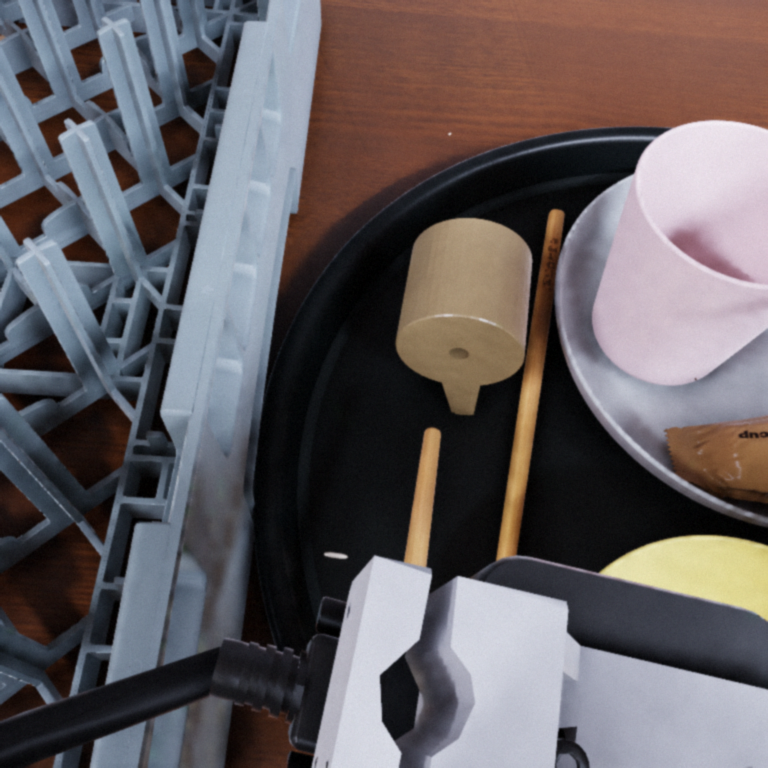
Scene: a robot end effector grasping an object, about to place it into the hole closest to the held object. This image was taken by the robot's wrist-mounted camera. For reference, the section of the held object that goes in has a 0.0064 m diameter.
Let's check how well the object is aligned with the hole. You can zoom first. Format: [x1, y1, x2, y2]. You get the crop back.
[340, 290, 600, 550]
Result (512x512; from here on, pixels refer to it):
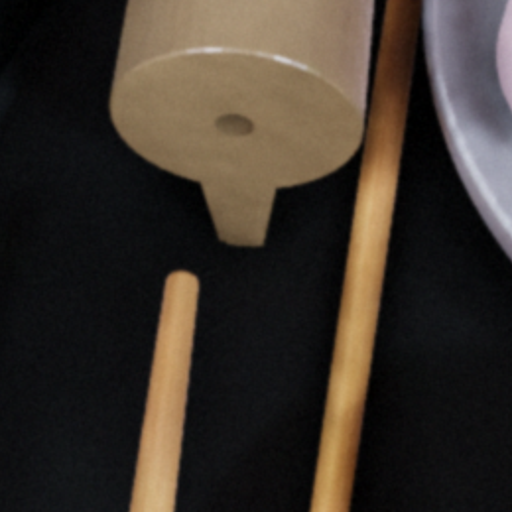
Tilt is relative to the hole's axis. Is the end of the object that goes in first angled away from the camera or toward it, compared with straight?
away
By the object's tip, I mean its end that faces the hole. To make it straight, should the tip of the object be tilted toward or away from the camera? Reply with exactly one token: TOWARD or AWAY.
TOWARD
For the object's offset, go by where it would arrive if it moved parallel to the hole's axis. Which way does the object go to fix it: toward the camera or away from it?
Away from the camera, 2.3 mm.
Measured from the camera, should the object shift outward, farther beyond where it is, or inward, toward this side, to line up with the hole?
Outward
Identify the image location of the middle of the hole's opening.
(234, 125)
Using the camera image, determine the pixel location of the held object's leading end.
(183, 277)
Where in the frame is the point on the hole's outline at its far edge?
(232, 135)
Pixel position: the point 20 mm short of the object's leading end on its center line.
(169, 379)
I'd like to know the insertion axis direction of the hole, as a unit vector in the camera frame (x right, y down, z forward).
[0.16, -0.86, 0.49]
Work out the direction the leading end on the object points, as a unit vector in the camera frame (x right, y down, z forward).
[0.15, -0.79, 0.60]
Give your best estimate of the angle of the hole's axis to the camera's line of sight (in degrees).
58°
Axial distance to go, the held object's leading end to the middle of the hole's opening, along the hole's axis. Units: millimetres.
33.0 mm
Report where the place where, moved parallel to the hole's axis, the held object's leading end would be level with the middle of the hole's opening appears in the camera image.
(206, 114)
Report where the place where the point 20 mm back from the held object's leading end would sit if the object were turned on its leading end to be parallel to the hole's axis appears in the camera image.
(167, 386)
